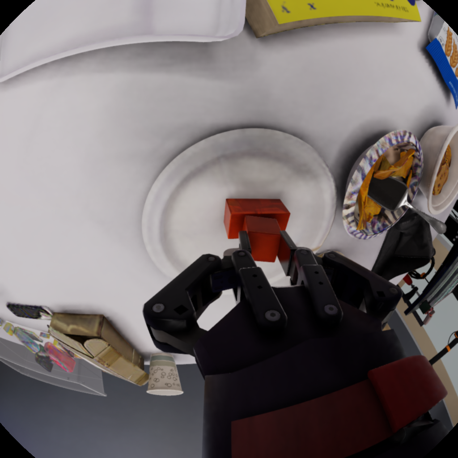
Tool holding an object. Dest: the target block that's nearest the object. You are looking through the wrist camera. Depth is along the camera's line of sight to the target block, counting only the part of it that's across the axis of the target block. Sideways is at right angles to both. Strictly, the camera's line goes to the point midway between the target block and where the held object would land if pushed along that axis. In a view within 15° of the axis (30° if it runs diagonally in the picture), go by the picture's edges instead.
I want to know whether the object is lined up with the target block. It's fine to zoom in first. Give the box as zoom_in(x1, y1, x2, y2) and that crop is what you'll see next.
zoom_in(210, 190, 350, 330)
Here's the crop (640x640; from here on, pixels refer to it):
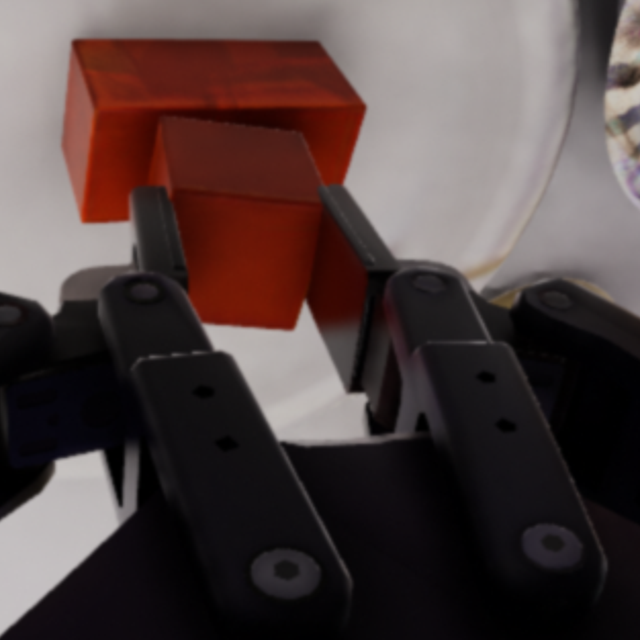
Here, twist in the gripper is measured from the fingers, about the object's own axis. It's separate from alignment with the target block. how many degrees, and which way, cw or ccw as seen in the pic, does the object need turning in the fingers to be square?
7° ccw
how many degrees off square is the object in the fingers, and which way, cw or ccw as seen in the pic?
7° cw
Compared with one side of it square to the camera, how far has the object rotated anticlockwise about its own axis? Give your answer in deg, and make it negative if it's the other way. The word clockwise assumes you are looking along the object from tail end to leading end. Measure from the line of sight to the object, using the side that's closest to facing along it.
-23
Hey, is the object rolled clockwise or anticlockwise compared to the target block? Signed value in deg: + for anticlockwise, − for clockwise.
-3
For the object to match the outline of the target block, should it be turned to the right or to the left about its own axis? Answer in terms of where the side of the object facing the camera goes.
left
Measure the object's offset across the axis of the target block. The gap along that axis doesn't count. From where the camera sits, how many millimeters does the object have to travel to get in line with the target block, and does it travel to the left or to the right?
3.2 mm, to the right
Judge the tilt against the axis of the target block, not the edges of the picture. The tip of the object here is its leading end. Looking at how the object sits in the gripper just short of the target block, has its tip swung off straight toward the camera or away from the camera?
Its tip has swung 11° away from the camera.
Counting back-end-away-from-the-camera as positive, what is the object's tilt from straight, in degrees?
-11 degrees
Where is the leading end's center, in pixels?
(218, 184)
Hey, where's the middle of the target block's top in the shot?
(226, 165)
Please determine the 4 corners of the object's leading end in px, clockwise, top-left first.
(159, 114), (302, 131), (270, 248), (136, 235)
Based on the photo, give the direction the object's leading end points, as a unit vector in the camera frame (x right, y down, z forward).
[-0.01, -0.51, 0.86]
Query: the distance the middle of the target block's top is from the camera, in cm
19.6 cm
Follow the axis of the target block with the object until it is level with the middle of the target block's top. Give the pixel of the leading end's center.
(211, 170)
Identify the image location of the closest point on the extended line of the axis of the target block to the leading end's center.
(233, 180)
